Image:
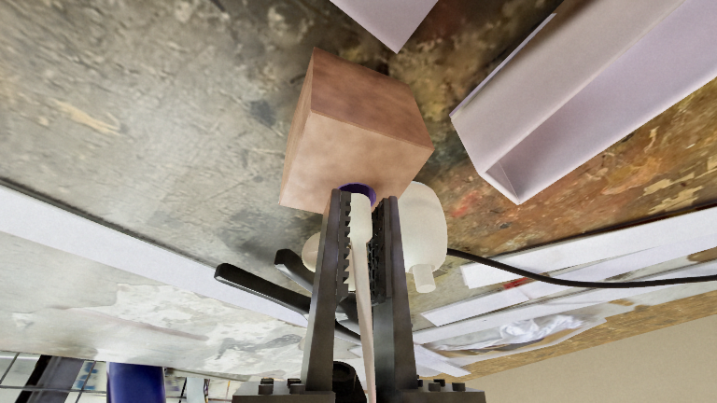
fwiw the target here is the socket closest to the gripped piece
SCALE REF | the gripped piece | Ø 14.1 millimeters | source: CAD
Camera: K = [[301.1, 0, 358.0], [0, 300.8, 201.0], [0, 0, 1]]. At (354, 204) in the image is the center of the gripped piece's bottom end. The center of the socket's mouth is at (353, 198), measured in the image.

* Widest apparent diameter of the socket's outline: 42 px
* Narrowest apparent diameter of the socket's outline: 29 px
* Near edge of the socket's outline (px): (352, 183)
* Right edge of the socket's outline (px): (374, 197)
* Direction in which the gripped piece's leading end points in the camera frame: [-0.08, -0.72, 0.68]
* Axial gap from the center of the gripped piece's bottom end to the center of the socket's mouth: 0.0052 m
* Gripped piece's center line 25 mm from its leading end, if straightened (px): (358, 252)
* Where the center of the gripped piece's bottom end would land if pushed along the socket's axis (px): (353, 195)
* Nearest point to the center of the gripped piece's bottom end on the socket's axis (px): (354, 207)
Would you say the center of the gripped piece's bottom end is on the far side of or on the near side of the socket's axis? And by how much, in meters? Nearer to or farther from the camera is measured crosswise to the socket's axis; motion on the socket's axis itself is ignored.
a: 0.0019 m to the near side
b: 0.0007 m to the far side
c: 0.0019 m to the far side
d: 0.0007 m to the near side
a
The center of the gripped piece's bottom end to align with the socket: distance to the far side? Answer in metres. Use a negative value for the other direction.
0.0019
